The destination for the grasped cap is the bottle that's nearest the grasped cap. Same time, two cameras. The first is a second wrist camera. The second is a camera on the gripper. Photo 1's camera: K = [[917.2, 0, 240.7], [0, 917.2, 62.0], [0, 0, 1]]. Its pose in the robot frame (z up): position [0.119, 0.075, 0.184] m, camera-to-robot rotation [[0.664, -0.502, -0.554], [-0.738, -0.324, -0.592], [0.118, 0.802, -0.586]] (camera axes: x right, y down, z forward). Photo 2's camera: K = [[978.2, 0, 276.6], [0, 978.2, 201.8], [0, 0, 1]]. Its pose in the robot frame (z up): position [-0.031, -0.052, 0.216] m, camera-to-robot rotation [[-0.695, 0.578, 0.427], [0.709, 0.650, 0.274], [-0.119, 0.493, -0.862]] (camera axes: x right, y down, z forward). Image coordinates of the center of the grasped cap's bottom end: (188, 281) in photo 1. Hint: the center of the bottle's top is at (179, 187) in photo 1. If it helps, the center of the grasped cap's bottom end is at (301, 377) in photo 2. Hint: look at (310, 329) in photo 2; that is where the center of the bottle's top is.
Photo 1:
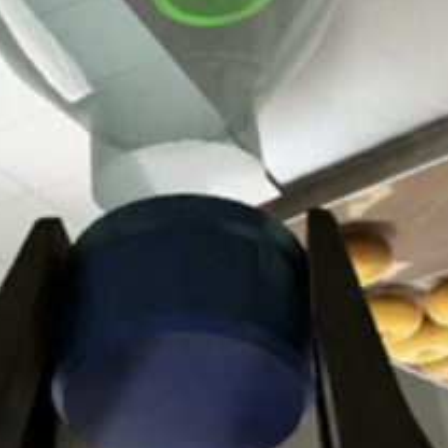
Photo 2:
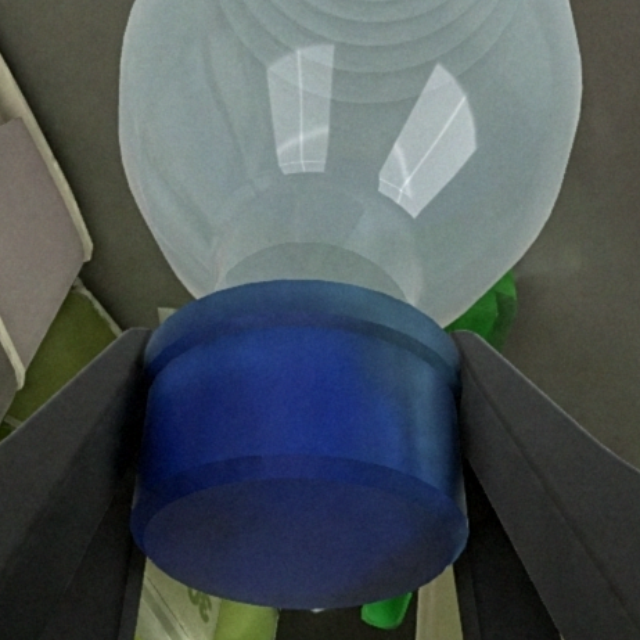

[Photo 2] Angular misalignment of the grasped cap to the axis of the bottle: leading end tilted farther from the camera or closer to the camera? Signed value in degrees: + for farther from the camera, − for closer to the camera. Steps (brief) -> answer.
Leading end at (301, 377)
20 mm back along its center line: (297, 551)
If it were straight, that would be at (280, 514)
The difference has a component of 41.7 px farther from the camera
At about 7.21 px/mm, that's 41.7 / 7.21 = 5.8 mm
Its tail end leans asin(5.8 / 20) = 17° that way, so its leading end points closer to the camera
Answer: -17
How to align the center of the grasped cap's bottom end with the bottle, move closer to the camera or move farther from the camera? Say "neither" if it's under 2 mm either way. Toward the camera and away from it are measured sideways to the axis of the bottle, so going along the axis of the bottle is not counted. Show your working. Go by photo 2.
Photo 2: leading end at (301, 377), bottle at (310, 329)
Photo 1: leading end at (188, 281), bottle at (179, 187)
Let g be the gap along the axis, d the offset away from photo 2's camera, and s the offset to the right in photo 2
s ≈ -0.3 mm
In photo 2 it looks 5.4 mm out along the axis: 0.61 g + 0.79 d = 5.4
In photo 1 it looks 13.5 mm out along the axis: 0.88 g - 0.48 d - 0.02 s = 13.5
Solving: g = 13.4 mm, d = -3.5 mm
Answer: Farther
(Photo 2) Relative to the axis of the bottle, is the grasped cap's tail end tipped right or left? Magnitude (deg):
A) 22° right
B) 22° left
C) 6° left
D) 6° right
D
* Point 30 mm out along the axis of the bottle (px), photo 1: (197, 390)
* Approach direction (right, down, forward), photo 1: [-0.12, -0.80, 0.59]
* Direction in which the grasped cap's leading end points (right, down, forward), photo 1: [-0.02, -0.60, 0.80]
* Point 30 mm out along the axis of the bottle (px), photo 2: (283, 512)
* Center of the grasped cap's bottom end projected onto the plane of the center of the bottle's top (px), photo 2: (311, 306)
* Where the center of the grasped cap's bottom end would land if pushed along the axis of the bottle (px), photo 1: (180, 198)
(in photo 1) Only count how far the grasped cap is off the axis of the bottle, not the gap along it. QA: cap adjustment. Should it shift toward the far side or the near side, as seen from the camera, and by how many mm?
Near side, 3.5 mm
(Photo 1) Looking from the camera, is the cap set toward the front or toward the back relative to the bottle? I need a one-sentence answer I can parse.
It is set toward the back.
